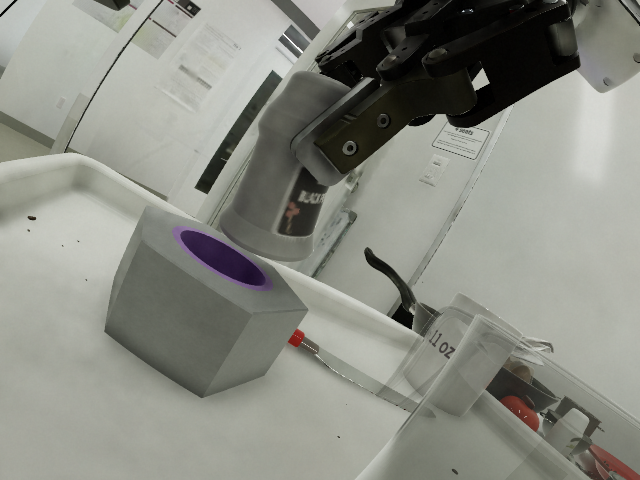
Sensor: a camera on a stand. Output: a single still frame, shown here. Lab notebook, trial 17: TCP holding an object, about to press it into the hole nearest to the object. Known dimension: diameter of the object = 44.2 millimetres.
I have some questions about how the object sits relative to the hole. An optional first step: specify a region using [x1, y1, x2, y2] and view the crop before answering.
[90, 60, 420, 390]
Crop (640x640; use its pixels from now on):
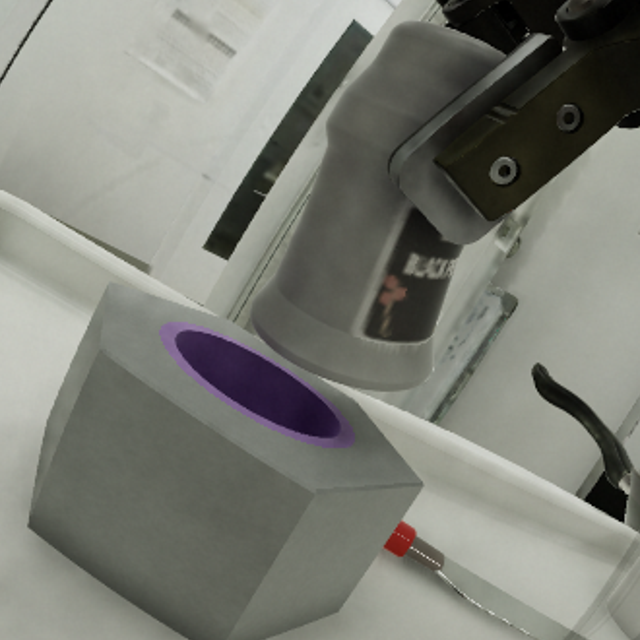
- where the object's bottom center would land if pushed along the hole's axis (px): (298, 409)
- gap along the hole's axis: 19.8 mm
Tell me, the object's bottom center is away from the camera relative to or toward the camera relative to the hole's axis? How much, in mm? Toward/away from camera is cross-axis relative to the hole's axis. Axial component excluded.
toward, 3.5 mm
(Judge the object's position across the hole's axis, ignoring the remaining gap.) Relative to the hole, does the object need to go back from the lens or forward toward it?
Back from the lens, 3.5 mm.
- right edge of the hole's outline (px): (340, 430)
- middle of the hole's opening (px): (259, 381)
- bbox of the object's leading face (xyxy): [248, 293, 430, 393]
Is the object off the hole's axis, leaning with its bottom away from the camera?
yes
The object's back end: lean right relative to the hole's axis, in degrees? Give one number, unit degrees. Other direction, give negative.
-11
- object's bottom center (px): (341, 338)
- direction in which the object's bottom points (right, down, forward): [-0.39, 0.85, 0.36]
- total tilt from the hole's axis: 19°
